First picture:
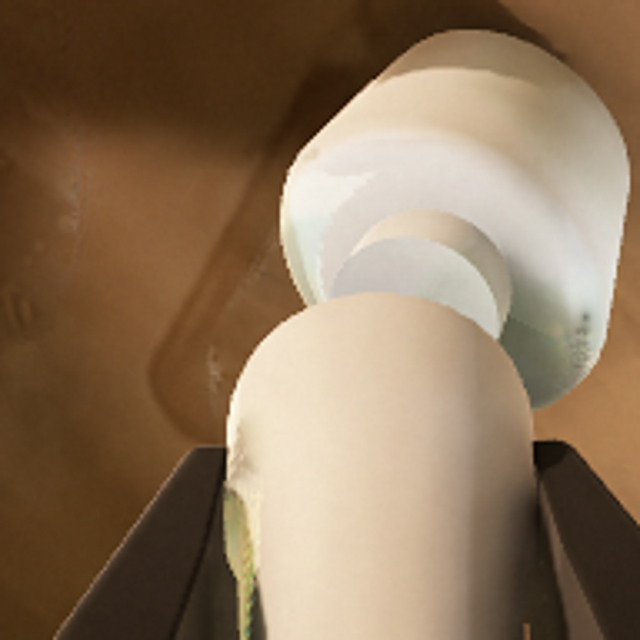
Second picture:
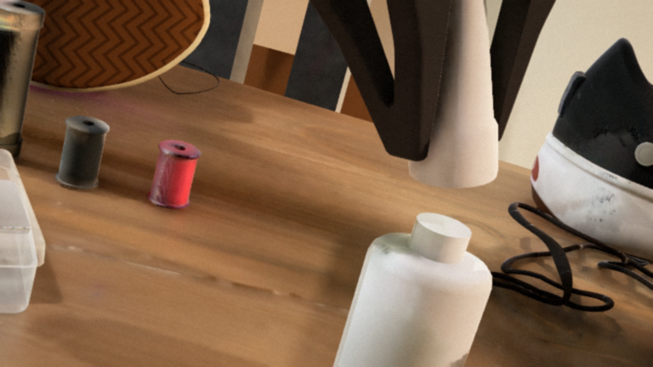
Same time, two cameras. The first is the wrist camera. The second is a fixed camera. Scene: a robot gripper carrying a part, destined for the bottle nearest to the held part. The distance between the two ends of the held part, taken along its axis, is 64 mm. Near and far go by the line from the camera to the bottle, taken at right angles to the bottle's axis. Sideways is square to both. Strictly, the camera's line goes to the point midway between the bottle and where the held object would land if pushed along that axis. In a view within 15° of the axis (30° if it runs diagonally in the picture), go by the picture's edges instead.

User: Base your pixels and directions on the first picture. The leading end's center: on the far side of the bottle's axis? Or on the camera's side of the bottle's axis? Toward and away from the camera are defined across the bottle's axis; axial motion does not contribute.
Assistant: Far side
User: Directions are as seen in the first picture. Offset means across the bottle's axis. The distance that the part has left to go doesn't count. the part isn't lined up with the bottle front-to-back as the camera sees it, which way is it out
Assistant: back, away from the camera
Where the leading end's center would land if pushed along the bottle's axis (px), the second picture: (437, 220)
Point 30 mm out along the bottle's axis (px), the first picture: (323, 482)
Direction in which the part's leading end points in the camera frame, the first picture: [0.03, -0.34, 0.94]
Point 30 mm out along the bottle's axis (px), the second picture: (477, 123)
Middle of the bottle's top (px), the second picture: (443, 224)
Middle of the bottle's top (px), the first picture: (412, 318)
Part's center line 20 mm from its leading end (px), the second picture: (455, 102)
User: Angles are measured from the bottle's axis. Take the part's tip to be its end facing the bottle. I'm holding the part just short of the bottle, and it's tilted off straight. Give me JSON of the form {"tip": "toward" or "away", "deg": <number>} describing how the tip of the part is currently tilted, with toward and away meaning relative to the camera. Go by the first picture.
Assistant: {"tip": "toward", "deg": 1.8}
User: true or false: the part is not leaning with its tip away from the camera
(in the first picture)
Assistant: true
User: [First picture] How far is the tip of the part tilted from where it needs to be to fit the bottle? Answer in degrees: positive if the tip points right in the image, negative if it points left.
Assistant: -15.2°
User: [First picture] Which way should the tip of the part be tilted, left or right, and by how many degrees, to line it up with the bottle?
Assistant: Right, 15.2 degrees
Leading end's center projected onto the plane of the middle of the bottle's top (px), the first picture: (416, 345)
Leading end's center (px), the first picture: (380, 417)
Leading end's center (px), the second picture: (452, 173)
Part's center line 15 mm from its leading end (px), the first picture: (379, 541)
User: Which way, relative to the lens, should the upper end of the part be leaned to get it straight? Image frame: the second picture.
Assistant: Away from the lens
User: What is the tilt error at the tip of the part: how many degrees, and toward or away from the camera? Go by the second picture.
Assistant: 3.6° away from the camera
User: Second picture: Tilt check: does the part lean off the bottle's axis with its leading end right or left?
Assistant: Right
